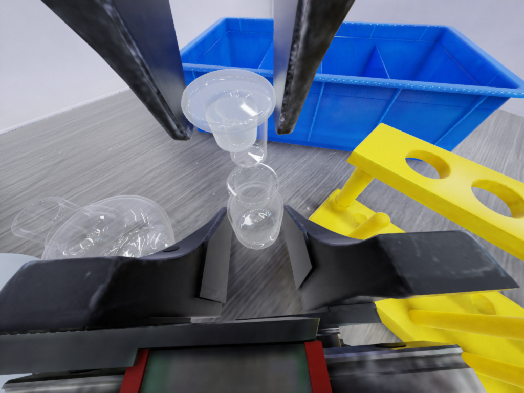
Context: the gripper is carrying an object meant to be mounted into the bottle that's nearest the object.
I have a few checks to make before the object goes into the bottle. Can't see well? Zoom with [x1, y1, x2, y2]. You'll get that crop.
[140, 50, 330, 240]
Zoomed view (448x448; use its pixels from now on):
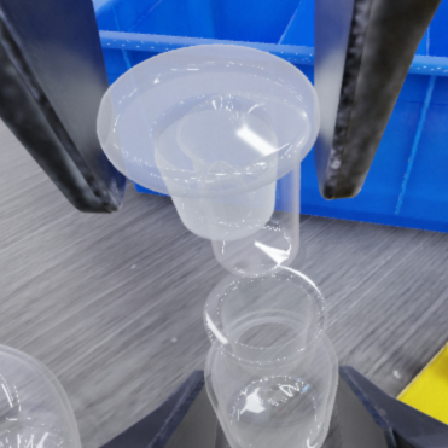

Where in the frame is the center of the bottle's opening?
(265,308)

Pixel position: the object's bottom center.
(226,204)

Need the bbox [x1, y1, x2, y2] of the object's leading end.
[177, 170, 275, 241]

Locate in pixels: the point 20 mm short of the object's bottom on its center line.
(210,116)

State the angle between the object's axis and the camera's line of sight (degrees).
47°

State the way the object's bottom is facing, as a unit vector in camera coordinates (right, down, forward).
[0.00, 0.46, 0.89]

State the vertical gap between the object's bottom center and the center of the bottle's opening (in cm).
2.6 cm

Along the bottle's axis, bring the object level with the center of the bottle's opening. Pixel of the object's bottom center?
(240,281)

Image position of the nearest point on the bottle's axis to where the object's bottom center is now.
(257,233)

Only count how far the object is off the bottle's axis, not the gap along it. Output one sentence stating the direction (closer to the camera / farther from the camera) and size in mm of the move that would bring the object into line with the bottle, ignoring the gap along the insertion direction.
Move it 11 mm closer to the camera.

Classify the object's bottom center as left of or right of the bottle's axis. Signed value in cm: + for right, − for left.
-0.6

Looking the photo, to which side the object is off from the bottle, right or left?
Left

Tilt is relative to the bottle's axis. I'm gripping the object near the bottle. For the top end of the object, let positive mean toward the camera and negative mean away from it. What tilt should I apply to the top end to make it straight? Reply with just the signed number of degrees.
-5

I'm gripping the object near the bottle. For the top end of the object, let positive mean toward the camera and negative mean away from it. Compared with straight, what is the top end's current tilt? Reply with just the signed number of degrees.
5
